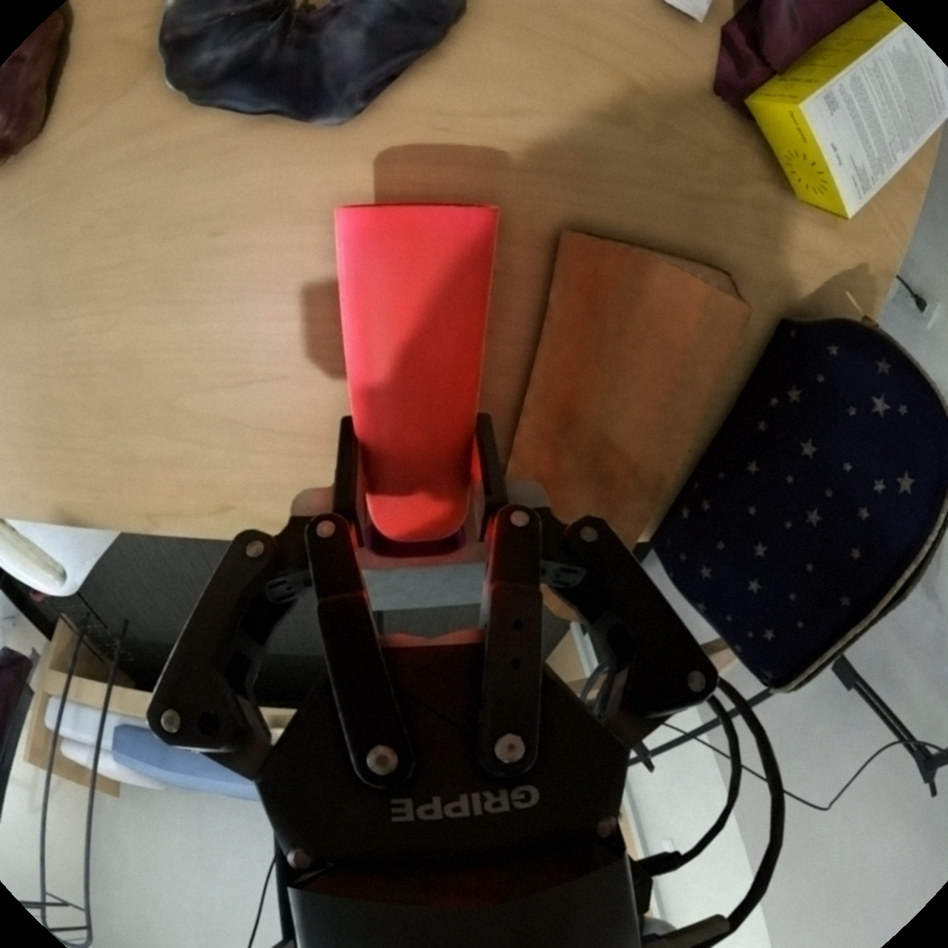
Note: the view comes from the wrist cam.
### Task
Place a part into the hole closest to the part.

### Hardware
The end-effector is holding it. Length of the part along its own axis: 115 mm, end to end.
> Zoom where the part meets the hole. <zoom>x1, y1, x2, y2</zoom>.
<zoom>90, 180, 600, 690</zoom>
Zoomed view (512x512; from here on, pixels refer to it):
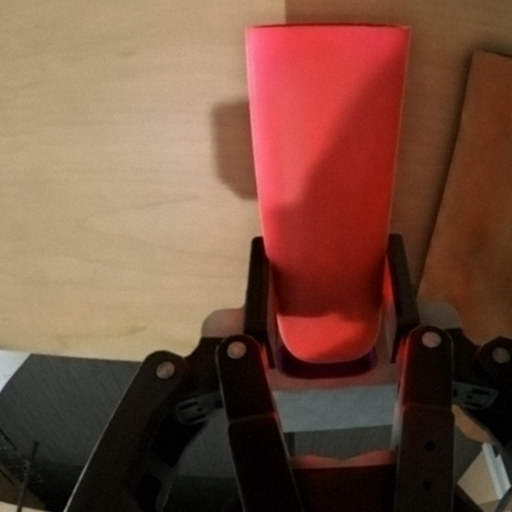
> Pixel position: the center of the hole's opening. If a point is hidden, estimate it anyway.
(326, 357)
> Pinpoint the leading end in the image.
(331, 353)
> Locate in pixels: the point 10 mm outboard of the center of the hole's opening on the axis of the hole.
(326, 340)
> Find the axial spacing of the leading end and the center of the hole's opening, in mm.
2.4 mm
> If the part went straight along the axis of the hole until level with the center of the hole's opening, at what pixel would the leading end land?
(331, 357)
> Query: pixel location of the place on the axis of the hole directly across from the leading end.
(326, 353)
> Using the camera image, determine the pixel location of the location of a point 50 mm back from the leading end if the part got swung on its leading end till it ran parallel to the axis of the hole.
(334, 247)
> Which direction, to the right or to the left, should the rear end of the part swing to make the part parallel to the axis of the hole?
Right
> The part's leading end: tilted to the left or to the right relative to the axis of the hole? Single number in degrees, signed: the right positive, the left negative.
2
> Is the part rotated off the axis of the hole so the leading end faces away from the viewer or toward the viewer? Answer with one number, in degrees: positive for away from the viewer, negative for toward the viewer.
-4
